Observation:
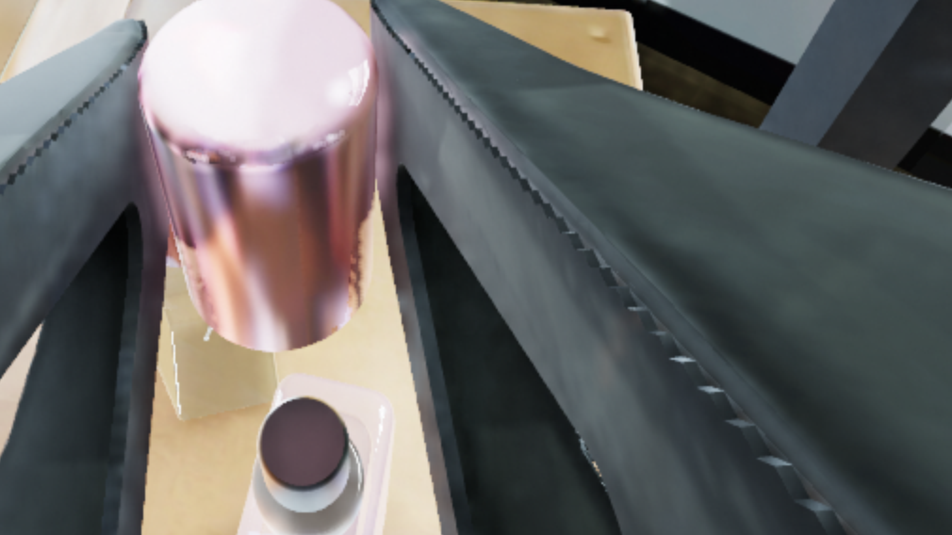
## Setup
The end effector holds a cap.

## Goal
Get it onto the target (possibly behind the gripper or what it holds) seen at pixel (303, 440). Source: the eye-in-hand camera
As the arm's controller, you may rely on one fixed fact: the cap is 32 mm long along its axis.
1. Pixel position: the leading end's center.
(279, 264)
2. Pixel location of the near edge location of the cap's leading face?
(291, 352)
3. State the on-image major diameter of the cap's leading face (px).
186
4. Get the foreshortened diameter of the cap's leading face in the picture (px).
162
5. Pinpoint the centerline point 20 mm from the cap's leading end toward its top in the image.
(266, 141)
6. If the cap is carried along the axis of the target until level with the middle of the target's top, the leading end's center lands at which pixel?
(294, 382)
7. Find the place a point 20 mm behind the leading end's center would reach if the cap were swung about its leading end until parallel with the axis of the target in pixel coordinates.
(265, 152)
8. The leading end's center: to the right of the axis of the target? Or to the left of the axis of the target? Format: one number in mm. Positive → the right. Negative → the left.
-0.1
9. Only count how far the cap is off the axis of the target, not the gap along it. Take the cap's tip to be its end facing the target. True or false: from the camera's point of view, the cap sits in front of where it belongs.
False
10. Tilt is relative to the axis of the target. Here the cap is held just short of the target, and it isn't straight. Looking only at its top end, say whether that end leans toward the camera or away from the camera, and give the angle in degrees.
Away from the camera, 3°
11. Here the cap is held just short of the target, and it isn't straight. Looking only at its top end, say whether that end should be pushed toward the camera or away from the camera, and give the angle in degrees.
Toward the camera, 3°
